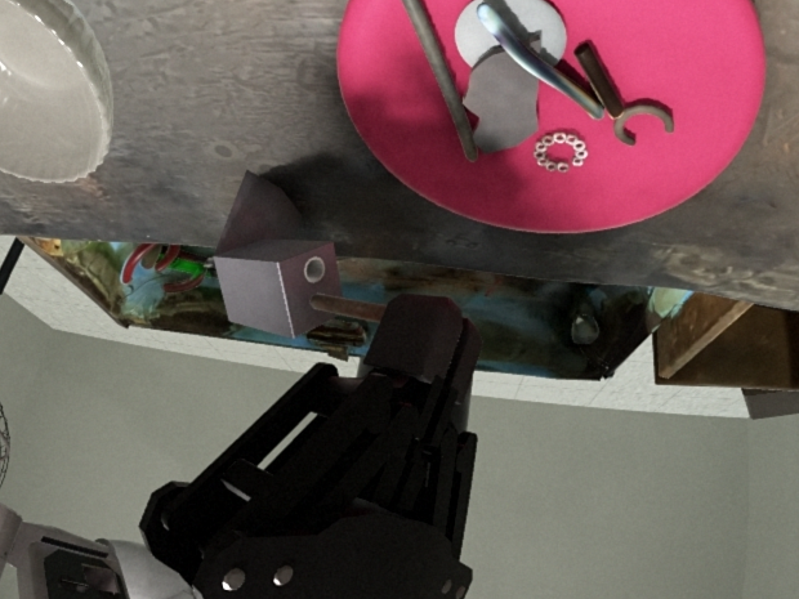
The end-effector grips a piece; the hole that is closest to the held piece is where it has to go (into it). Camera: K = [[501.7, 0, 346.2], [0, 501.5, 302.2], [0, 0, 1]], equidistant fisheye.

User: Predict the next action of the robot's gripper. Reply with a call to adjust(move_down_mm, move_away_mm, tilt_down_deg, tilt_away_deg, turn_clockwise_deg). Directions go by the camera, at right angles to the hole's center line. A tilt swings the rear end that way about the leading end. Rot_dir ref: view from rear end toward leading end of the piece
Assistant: adjust(-9.5, 0.7, 0, 0, 0)
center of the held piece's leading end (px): (312, 300)
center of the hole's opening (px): (314, 269)
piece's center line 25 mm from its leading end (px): (372, 311)
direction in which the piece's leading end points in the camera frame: [-0.70, -0.12, 0.70]
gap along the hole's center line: 1.8 mm
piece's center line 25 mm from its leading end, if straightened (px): (372, 310)
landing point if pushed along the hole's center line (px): (308, 299)
